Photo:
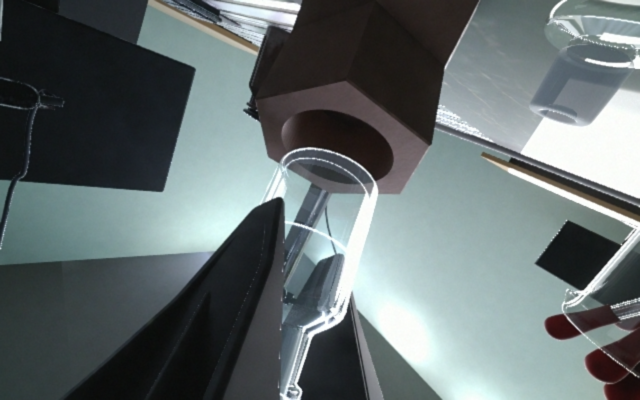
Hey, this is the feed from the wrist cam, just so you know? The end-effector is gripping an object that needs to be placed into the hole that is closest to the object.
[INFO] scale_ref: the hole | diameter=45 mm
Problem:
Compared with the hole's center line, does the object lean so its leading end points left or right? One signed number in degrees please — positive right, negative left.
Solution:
+1
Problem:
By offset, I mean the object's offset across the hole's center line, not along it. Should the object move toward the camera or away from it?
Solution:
toward
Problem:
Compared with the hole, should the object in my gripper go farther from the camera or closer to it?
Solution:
It should go closer to the camera.
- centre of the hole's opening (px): (335, 152)
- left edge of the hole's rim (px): (281, 134)
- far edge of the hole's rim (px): (326, 179)
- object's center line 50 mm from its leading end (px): (287, 290)
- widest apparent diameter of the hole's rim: 116 px
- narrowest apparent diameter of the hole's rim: 68 px
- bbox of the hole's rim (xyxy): [281, 109, 393, 184]
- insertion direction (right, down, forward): [0.29, -0.86, 0.42]
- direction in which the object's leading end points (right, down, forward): [0.31, -0.85, 0.42]
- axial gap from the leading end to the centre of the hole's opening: 3.2 mm
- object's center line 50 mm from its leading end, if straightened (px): (290, 291)
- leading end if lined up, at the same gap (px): (333, 159)
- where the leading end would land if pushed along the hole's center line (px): (331, 171)
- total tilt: 1°
